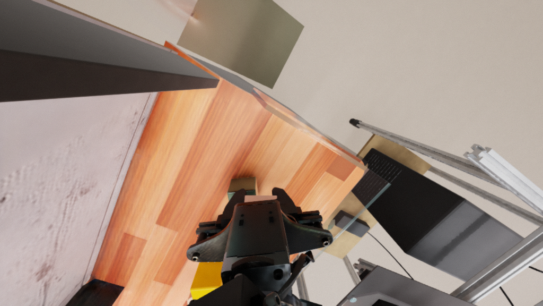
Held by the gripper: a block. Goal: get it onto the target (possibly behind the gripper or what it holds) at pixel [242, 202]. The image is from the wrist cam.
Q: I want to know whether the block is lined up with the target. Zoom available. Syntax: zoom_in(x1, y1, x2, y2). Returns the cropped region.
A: zoom_in(210, 150, 320, 260)
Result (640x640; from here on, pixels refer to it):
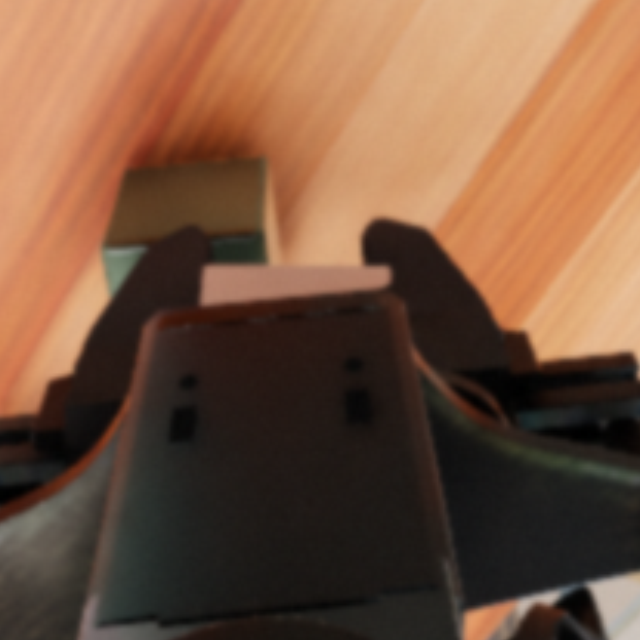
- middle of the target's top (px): x=192, y=306
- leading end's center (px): x=293, y=337
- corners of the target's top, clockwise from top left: x=97, y=247, x=265, y=230, x=281, y=363, x=122, y=379
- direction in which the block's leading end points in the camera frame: [-0.07, -0.37, 0.93]
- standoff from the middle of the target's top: 19.6 mm
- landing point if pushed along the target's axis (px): x=293, y=268

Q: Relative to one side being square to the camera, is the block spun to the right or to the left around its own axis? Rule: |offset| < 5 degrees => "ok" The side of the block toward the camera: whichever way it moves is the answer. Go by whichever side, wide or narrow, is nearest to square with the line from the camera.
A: ok

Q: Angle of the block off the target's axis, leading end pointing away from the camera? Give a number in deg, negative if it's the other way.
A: 0

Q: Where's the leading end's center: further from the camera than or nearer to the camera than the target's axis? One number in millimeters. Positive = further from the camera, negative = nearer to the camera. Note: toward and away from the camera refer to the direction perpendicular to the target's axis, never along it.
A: -9.4

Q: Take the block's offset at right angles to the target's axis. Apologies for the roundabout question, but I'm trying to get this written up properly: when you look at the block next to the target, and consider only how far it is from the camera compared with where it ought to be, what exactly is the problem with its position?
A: It's too close to the camera

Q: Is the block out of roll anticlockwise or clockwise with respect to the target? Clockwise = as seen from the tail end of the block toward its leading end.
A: clockwise

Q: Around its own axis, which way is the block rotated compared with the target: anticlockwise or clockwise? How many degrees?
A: 8 degrees clockwise
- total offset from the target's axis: 20.3 mm
